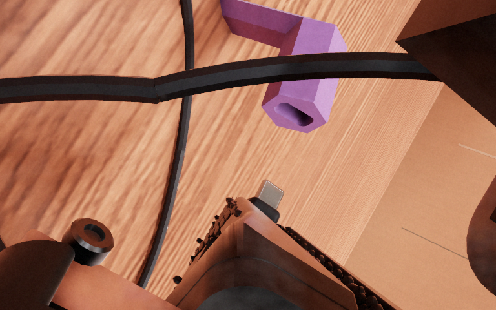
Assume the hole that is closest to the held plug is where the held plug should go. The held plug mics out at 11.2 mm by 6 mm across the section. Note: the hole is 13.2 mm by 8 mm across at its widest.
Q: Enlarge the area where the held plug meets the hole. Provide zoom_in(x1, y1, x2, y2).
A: zoom_in(190, 70, 380, 260)
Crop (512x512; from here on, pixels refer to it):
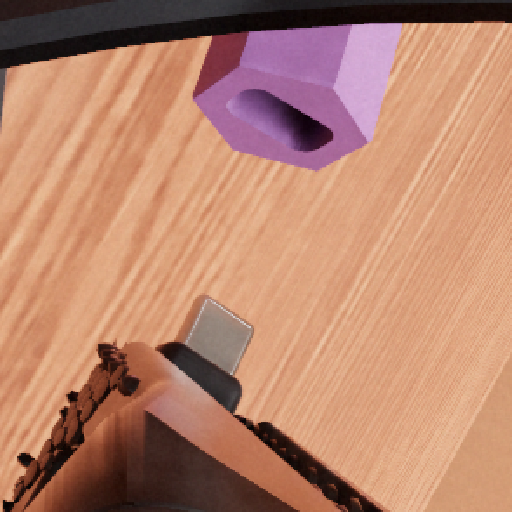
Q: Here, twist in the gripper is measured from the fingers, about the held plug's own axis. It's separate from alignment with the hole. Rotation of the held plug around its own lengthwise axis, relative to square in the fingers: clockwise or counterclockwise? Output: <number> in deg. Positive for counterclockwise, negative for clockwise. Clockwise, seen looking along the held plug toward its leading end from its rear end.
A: -1
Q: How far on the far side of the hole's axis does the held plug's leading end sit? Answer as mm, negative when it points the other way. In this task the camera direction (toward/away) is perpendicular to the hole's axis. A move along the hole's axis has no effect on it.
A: 2
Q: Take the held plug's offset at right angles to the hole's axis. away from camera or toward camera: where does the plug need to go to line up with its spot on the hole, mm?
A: toward camera, 2 mm
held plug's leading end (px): (227, 309)
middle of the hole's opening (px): (280, 121)
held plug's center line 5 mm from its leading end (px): (210, 346)
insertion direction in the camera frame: [0.29, -0.85, 0.43]
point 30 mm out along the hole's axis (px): (214, 337)
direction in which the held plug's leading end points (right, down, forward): [0.42, -0.81, 0.40]
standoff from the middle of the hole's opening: 25 mm
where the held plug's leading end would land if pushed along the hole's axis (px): (281, 131)
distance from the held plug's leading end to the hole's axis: 2 mm
